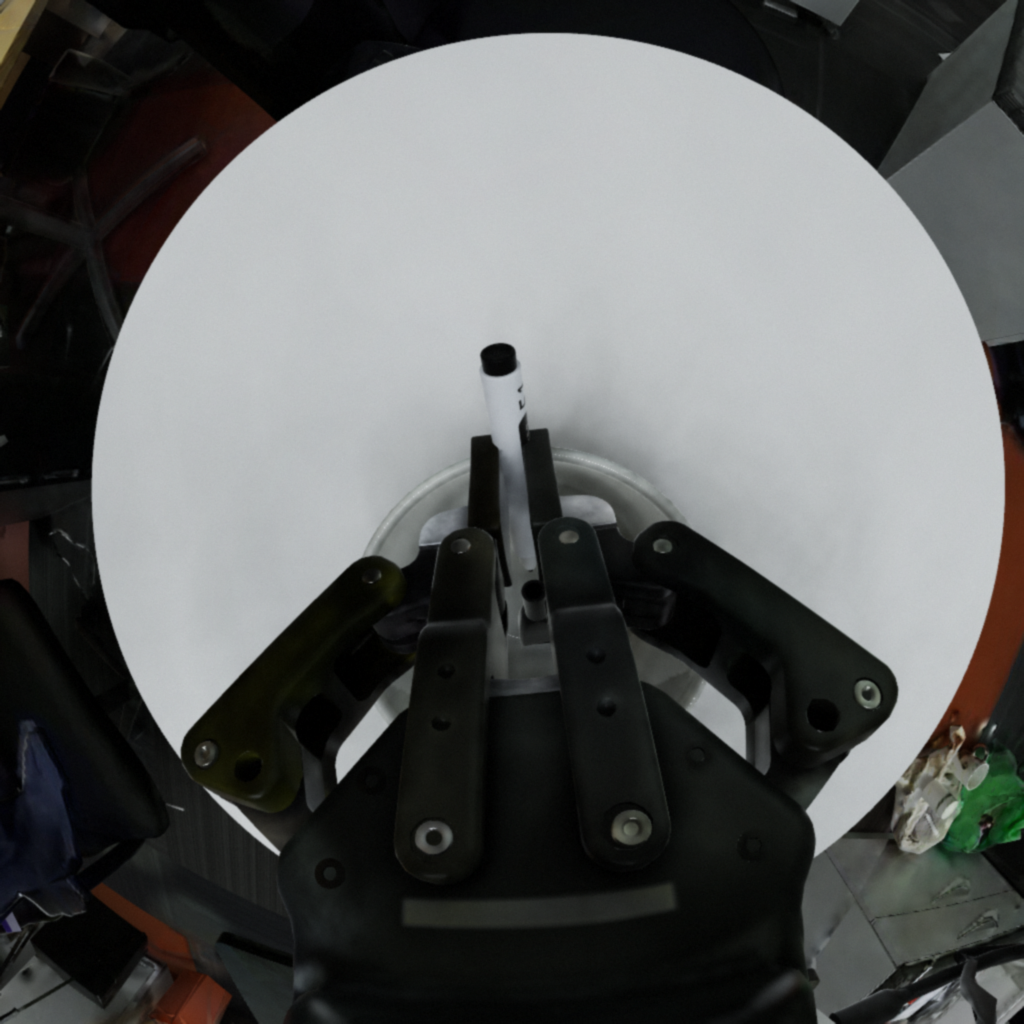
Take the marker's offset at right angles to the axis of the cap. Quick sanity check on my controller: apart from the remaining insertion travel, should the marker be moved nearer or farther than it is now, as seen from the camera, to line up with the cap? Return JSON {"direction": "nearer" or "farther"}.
{"direction": "farther"}
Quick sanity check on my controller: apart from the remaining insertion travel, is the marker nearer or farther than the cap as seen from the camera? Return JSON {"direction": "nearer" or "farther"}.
{"direction": "nearer"}
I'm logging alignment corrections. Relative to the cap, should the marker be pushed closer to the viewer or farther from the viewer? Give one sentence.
It should be pushed farther from the viewer.
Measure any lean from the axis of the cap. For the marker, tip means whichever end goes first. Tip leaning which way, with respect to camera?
Toward the camera.
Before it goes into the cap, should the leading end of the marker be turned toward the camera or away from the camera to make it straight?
away
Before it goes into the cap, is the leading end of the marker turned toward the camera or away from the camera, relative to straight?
toward
